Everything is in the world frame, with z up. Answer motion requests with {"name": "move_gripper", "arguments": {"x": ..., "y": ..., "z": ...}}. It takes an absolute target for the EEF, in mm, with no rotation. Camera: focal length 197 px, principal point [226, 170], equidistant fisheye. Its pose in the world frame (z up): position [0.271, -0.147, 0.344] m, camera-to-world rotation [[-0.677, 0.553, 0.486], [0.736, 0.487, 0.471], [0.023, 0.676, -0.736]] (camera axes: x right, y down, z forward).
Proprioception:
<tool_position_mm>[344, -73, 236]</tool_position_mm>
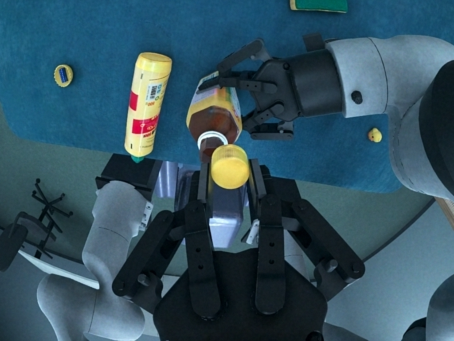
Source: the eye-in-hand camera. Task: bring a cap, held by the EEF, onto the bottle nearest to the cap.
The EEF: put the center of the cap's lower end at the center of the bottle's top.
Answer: {"name": "move_gripper", "arguments": {"x": 362, "y": -77, "z": 217}}
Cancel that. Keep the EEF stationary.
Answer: {"name": "move_gripper", "arguments": {"x": 344, "y": -73, "z": 236}}
